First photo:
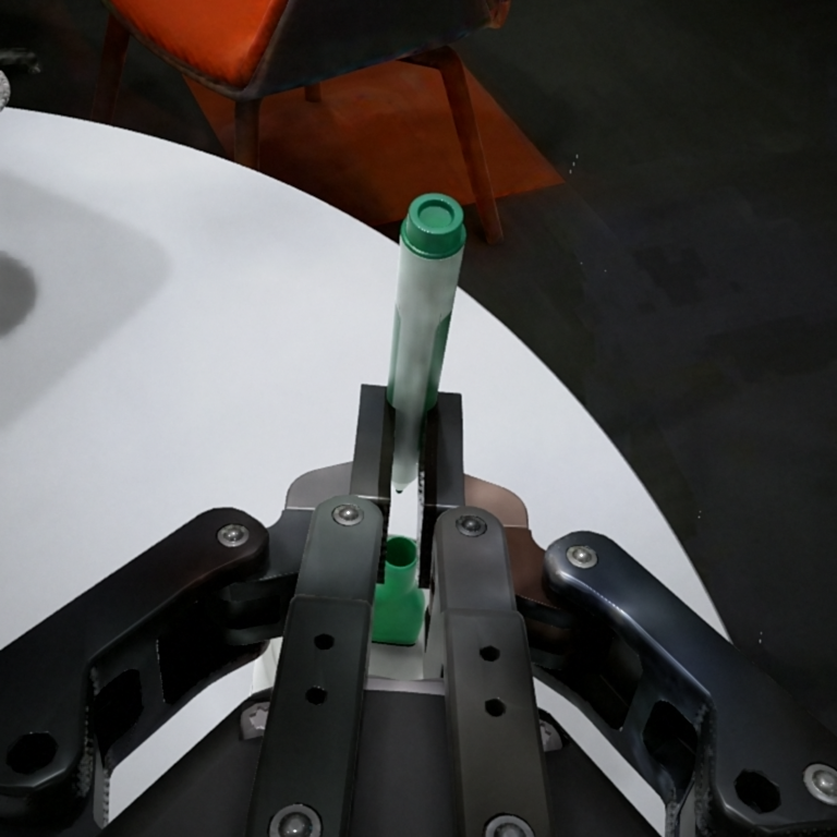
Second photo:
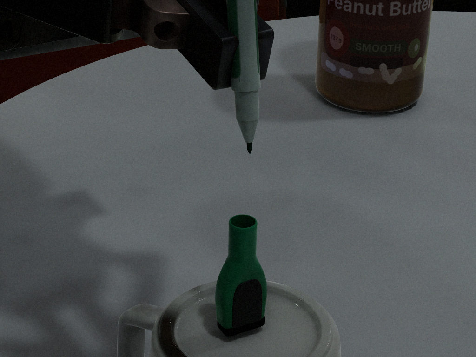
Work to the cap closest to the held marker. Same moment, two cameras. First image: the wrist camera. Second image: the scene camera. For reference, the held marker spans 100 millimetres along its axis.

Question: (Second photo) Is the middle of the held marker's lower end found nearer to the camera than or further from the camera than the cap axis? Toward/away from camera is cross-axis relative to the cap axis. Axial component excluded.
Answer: further
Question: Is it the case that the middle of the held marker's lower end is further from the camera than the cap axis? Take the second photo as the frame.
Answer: yes
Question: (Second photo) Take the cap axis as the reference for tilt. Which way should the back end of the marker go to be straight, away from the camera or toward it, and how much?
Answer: Toward the camera, 8 degrees.
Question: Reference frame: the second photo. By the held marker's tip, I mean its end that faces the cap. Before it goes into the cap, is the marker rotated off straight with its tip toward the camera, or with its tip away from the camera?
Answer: It's rotated with its tip toward the camera.
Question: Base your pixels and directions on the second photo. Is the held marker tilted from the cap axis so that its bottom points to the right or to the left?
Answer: right
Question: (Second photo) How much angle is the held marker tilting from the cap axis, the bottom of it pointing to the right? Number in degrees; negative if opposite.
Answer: 5
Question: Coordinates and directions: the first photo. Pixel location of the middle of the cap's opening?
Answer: [399, 552]
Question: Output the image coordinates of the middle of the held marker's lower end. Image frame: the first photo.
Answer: [398, 494]
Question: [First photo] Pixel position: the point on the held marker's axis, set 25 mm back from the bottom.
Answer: [405, 445]
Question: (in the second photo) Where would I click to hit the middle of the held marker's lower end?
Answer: [249, 154]
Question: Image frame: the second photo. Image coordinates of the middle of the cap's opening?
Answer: [243, 221]
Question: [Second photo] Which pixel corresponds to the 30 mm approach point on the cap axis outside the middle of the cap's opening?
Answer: [244, 149]
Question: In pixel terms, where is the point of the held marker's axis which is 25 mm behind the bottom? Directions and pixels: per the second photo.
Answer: [246, 88]
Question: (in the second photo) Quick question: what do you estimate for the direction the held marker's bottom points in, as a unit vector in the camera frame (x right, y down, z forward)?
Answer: [0.06, 0.94, 0.34]
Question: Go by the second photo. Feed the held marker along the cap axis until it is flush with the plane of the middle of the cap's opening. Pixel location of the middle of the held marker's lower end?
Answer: [248, 219]
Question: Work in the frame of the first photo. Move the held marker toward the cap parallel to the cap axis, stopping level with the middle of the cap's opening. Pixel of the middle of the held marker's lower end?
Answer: [391, 552]
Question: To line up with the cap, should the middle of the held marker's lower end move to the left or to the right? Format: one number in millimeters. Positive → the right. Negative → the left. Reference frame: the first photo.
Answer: 2.3
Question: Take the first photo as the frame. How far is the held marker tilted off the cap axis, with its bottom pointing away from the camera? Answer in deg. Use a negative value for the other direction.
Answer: 10
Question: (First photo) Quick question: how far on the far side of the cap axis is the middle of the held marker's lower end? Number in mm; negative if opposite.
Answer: -0.4
